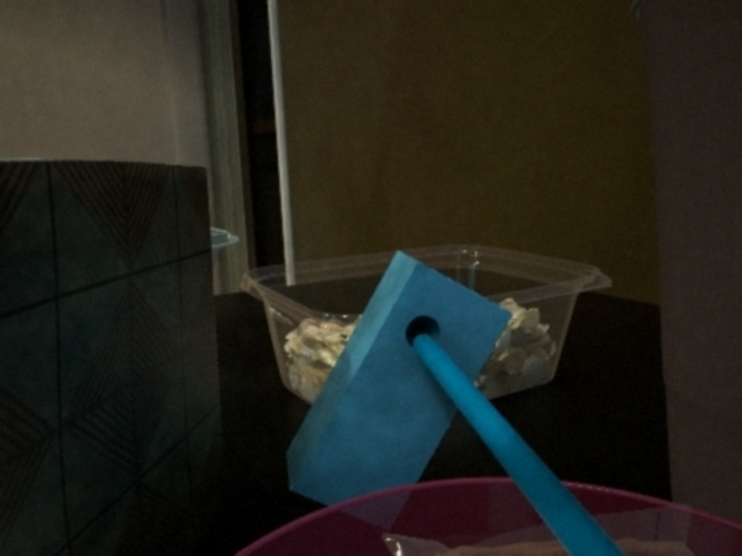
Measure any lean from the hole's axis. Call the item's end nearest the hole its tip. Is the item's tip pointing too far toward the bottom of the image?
No
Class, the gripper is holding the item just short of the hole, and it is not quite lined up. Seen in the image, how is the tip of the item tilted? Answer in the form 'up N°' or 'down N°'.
up 3°
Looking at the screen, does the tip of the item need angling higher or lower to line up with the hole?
Lower
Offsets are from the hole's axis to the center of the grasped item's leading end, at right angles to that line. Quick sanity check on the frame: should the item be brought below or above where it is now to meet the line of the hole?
Above
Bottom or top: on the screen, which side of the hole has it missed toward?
bottom
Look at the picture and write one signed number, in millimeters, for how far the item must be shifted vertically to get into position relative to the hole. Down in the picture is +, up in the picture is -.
-3.0 mm
